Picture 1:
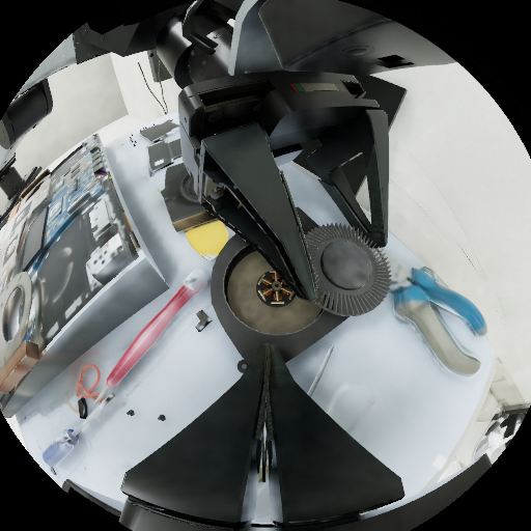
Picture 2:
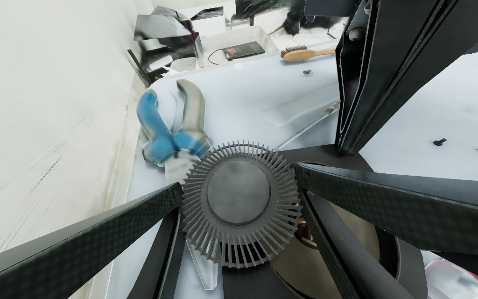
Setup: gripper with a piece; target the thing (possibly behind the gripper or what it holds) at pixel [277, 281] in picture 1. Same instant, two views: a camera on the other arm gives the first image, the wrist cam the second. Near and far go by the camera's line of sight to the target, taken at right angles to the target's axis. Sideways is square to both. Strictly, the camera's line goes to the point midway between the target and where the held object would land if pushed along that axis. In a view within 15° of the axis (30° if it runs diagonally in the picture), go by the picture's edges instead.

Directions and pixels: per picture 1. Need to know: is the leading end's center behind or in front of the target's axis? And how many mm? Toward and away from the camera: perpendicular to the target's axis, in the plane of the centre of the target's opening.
22.0 mm behind

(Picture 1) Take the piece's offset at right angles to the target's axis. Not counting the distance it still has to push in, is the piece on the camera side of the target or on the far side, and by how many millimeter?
On the far side, 22.0 mm.

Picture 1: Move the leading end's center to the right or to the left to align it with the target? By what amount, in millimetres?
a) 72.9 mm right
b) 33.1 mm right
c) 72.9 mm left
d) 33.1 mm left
d

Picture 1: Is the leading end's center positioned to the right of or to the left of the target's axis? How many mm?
33.1 mm right
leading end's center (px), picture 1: (344, 267)
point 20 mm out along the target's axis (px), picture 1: (278, 263)
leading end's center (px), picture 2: (239, 191)
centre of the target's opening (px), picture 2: (319, 218)
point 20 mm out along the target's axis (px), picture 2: (341, 210)
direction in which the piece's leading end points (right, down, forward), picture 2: [0.10, 0.56, 0.82]
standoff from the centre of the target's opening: 5.5 mm
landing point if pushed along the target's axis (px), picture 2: (239, 194)
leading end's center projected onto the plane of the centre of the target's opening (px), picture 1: (341, 271)
